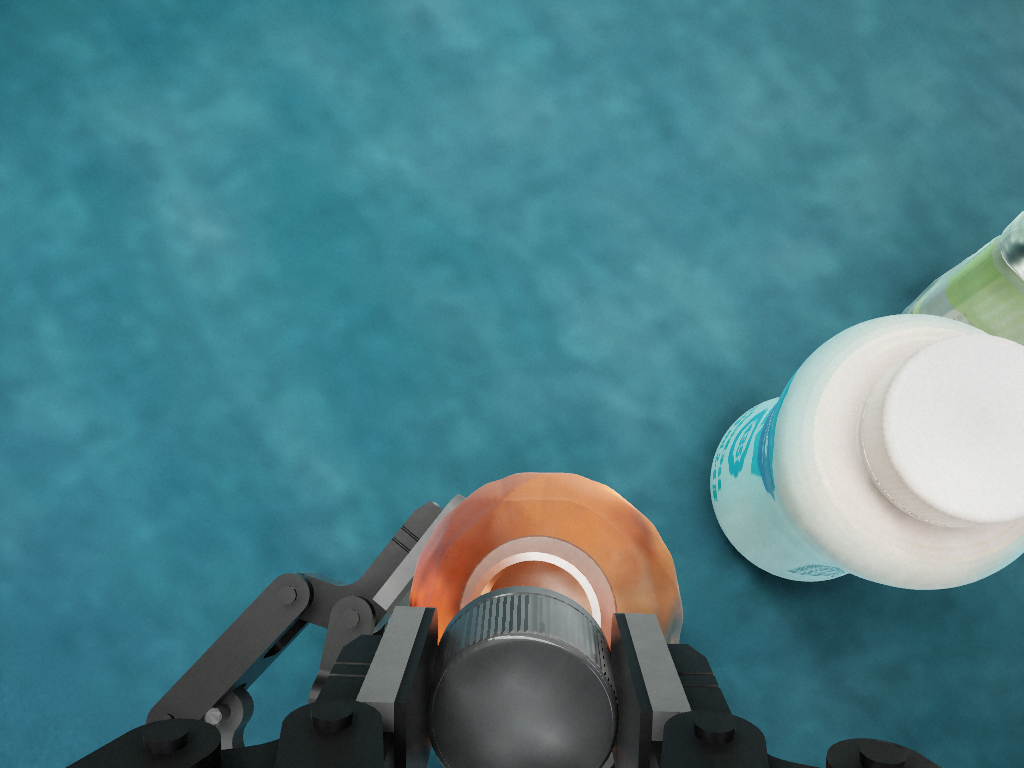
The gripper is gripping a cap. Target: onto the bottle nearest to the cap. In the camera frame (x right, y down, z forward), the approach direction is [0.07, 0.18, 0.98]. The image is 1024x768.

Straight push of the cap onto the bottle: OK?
Not yet. Swing the cap's back end 2° left and 22° toward the top of the picture, pivoting on its leading end. Move the cap 0.10 cm right and 0.69 cm toward the top of the picture. Then guide it straight on.
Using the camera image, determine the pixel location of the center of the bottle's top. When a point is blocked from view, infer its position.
(533, 620)
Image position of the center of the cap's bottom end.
(523, 667)
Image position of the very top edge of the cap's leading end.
(523, 585)
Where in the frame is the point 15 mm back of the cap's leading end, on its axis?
(522, 715)
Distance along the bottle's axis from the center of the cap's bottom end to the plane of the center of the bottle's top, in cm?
Hard to tell when looking along the axis: probably 0.20 to 2.10 cm. A side view would settle it.
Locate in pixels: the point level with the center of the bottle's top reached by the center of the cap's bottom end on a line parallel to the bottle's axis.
(528, 658)
